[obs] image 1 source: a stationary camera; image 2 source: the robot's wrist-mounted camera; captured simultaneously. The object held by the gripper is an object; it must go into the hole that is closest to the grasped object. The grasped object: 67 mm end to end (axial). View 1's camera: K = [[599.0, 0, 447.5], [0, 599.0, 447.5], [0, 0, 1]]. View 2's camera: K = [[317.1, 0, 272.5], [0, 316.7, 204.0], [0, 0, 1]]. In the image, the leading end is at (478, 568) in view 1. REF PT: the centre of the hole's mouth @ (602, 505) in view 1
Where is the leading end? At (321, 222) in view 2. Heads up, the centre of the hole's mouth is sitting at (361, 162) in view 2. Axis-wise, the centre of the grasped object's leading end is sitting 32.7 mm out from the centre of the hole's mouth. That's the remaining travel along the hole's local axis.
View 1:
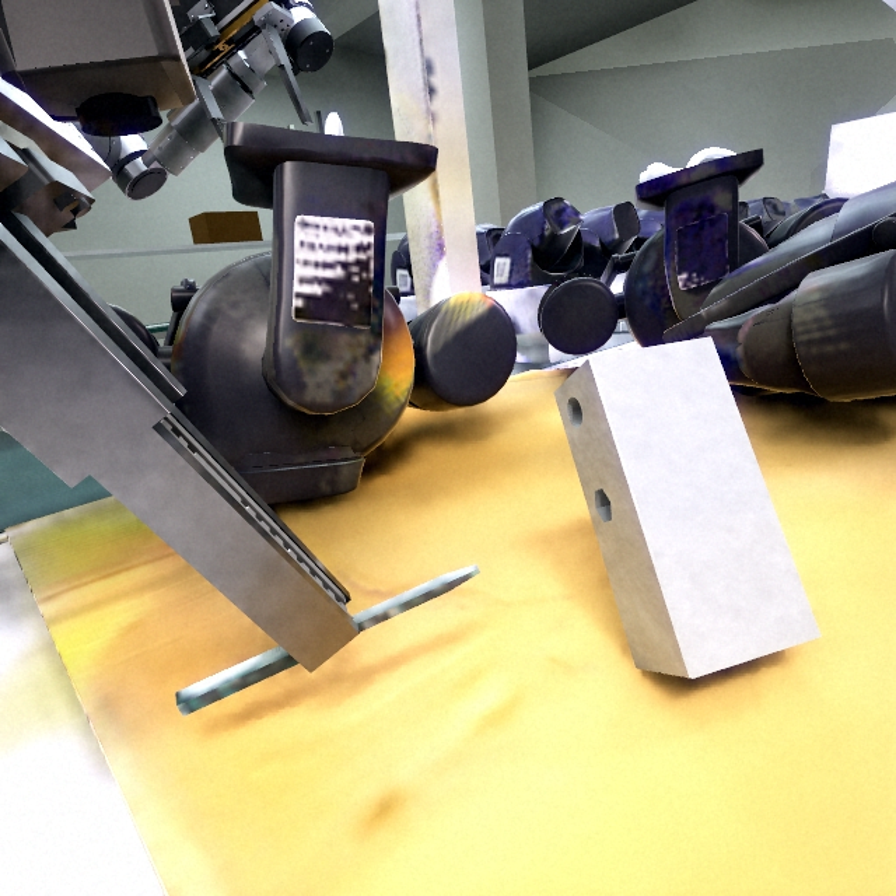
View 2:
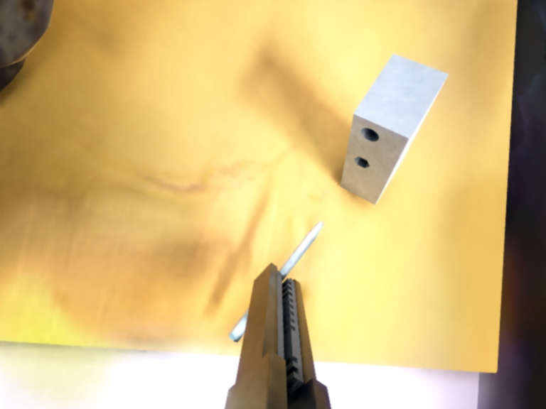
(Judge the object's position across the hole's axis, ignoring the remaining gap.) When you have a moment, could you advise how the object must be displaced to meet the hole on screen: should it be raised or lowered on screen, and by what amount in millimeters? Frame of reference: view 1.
Raised, 7.2 mm
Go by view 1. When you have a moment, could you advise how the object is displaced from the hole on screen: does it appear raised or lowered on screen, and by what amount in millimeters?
Lowered, 7.2 mm
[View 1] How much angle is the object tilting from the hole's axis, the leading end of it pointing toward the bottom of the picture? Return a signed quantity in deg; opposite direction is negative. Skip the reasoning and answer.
-11
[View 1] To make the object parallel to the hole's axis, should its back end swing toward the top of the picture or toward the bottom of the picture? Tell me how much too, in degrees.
up, 11°
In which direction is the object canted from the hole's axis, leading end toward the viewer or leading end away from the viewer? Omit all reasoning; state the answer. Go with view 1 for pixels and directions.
toward
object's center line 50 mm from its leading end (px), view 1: (262, 667)
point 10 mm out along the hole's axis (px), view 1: (564, 514)
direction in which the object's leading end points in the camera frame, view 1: [0.91, -0.38, 0.16]
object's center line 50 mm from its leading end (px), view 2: (255, 308)
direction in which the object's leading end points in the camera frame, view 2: [0.61, -0.79, 0.02]
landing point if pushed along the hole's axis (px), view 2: (356, 167)
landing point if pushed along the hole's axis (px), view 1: (608, 536)
